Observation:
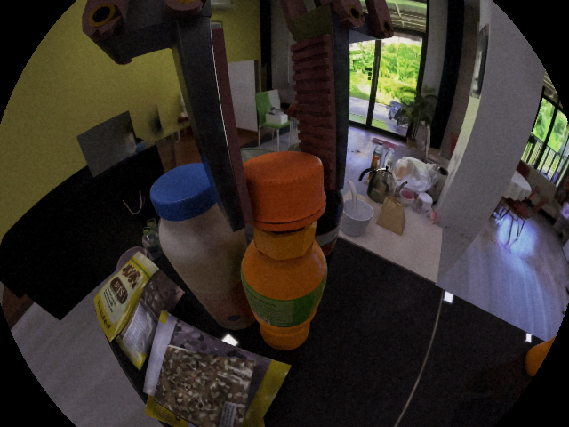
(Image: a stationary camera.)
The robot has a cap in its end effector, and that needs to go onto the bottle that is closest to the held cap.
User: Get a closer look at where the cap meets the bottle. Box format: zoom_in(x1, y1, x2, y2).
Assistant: zoom_in(200, 150, 350, 300)
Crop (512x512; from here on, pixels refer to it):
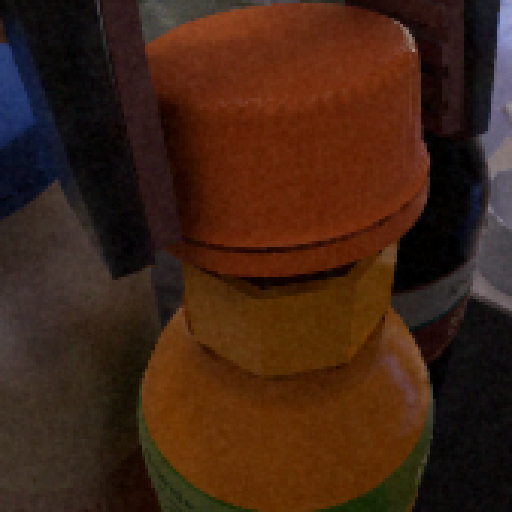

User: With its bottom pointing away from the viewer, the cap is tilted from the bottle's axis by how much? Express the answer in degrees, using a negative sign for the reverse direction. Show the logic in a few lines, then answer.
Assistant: If it were straight, the cap would be seen about 50° from end-on
It's seen about 60° from end-on
Its upper end leans 60 - 50 = 10° away from the viewer, so its bottom points toward the viewer
Answer: -10

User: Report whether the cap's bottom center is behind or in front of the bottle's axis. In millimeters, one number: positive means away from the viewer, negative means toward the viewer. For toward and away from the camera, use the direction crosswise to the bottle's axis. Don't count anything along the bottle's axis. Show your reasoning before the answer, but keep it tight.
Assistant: Bottom at [285, 189], bottle at [283, 213]
Gap along the axis ≈ 3.5 mm
Pushed straight on, it lands at [285, 212]
Its miss has a component of 1.2 px away from the viewer
Scale that way ≈ 5.76 px/mm
Offset = 1.2 / 5.76 = 0.2 mm
Answer: 0.2

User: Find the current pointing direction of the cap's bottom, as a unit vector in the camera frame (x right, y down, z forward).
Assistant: [0.10, 0.84, 0.54]

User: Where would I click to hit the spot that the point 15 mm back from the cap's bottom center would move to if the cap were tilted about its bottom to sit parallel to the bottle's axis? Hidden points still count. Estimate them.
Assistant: [284, 72]

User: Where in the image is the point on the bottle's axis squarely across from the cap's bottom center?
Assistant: [283, 190]
